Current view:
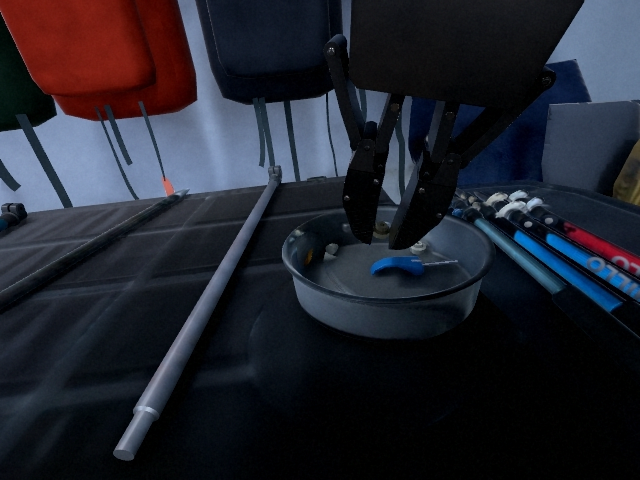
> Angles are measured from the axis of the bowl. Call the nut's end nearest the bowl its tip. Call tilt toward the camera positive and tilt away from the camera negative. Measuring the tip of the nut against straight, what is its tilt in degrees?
-15°

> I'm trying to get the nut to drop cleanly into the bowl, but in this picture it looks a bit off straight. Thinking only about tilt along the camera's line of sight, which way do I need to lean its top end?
Away from the camera

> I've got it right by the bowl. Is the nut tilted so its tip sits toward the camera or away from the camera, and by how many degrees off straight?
Tip away from the camera, 15°

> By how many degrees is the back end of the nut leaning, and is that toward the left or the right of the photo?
12°, toward the right.

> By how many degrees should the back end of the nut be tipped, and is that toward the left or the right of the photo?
12°, toward the left.
